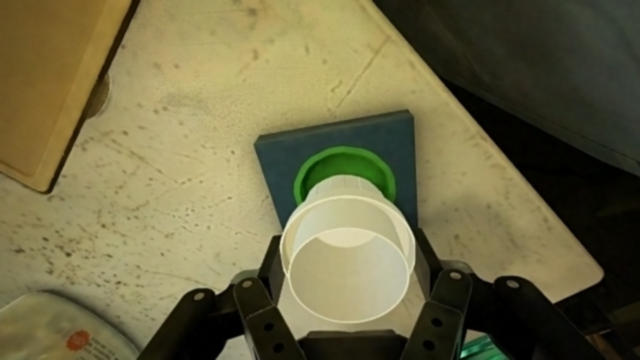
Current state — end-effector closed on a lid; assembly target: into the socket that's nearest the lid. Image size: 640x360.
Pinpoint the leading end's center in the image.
(344, 212)

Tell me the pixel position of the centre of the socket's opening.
(344, 193)

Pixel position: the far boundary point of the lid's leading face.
(346, 247)

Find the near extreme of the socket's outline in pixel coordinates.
(342, 152)

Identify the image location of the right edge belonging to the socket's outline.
(389, 191)

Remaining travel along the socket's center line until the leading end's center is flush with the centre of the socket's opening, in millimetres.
4.9 mm

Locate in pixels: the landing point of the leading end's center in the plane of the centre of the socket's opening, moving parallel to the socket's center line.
(344, 208)

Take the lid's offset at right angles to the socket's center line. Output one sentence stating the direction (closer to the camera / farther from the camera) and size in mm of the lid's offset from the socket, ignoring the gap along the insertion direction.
The lid is 12.7 mm farther from the camera.

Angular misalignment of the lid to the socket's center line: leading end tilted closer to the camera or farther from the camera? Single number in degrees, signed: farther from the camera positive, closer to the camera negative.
7

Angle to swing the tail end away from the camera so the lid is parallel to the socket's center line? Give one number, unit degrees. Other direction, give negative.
7
